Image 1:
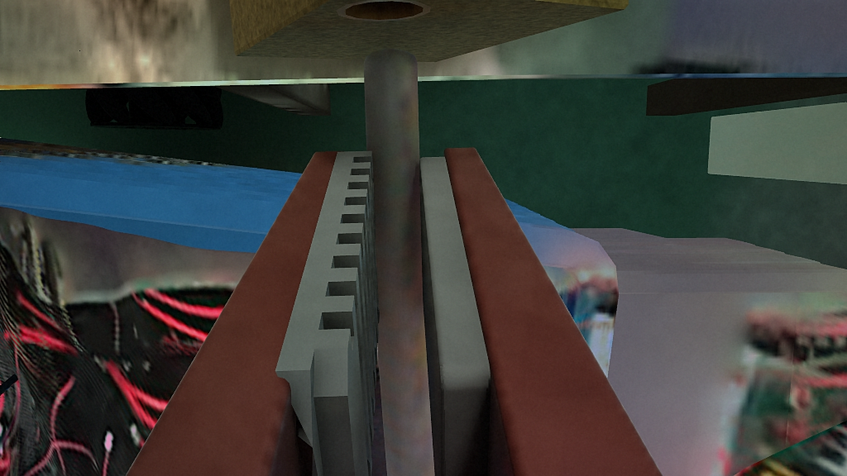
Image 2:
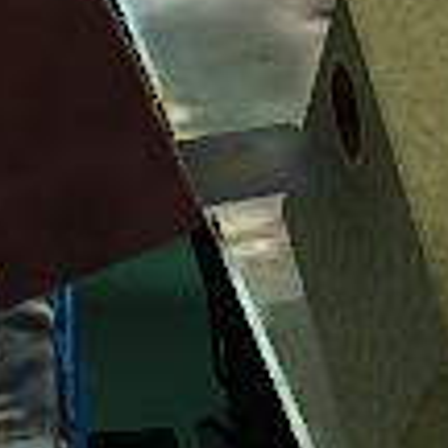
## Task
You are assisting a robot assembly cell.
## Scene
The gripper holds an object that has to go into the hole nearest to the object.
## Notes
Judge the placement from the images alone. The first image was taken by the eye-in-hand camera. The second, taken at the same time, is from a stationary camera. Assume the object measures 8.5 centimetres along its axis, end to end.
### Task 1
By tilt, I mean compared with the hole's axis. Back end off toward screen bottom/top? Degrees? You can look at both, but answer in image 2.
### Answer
Toward screen bottom, 4°

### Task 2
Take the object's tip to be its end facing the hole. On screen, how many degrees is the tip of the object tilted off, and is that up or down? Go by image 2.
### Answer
4°, up

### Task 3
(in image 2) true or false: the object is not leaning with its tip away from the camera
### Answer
true

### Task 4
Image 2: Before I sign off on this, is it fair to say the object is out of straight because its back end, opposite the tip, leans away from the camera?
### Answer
Yes

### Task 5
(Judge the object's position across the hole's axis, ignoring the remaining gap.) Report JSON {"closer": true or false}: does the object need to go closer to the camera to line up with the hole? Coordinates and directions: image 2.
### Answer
{"closer": true}

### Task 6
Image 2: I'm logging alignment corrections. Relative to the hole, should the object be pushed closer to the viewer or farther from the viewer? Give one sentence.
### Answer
It should be pushed closer to the viewer.

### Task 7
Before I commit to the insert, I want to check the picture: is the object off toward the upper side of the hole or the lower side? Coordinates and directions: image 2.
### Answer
It's off toward the lower side in the picture.
